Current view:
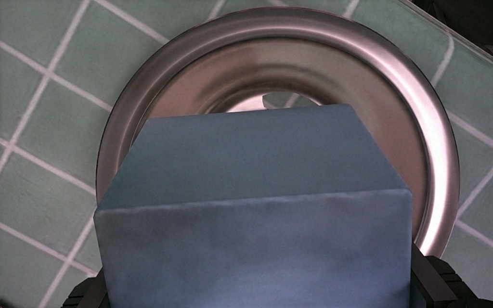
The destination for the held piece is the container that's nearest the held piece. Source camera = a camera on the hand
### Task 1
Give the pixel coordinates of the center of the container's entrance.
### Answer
(278, 195)
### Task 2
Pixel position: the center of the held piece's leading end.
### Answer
(256, 207)
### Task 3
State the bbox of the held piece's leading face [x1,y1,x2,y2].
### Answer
[144, 101, 355, 299]
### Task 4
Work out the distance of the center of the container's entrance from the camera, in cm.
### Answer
20.2 cm
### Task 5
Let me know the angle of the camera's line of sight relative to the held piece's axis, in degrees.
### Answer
26
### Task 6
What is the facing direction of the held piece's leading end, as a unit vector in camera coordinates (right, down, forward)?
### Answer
[-0.01, -0.35, 0.94]
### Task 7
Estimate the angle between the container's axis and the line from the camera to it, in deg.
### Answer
21
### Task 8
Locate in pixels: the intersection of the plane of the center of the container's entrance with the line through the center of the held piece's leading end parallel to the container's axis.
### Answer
(255, 196)
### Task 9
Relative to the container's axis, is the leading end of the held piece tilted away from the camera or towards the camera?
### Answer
Towards
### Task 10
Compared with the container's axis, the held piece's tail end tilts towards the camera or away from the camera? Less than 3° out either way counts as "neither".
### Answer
Away
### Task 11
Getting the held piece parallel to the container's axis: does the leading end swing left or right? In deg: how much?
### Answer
1° left
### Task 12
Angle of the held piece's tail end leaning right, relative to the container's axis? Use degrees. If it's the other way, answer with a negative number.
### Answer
-1
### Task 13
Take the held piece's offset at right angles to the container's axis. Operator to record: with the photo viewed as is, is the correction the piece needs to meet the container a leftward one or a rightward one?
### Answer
Rightward
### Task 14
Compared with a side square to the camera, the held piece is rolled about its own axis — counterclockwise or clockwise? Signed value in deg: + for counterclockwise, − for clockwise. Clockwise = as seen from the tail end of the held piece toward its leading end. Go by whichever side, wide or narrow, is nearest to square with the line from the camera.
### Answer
1
